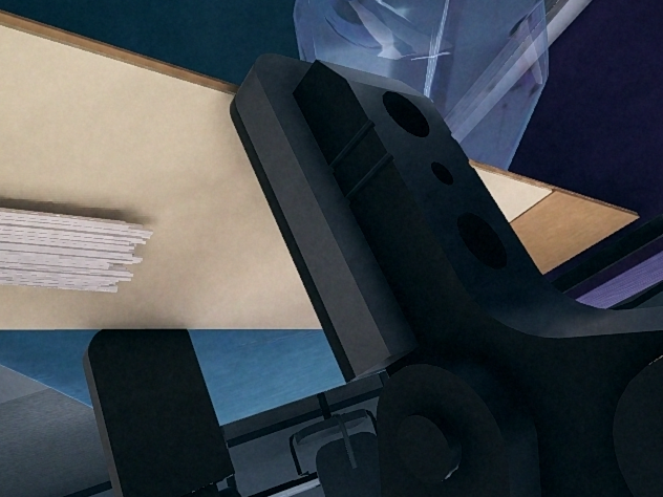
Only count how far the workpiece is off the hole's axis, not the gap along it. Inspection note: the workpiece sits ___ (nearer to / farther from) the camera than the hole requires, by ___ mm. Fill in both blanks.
Farther from, 10 mm

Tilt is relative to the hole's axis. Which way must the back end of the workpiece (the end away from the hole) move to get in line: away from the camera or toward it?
Away from the camera

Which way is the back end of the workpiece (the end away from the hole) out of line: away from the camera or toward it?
Toward it

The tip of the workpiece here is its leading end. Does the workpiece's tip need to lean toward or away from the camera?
It needs to lean toward the camera.

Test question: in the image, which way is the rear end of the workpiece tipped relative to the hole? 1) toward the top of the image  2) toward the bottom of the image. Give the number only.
1

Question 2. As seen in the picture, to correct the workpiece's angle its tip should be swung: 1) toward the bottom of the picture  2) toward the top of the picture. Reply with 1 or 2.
2

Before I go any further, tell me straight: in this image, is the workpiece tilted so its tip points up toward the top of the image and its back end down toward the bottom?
No
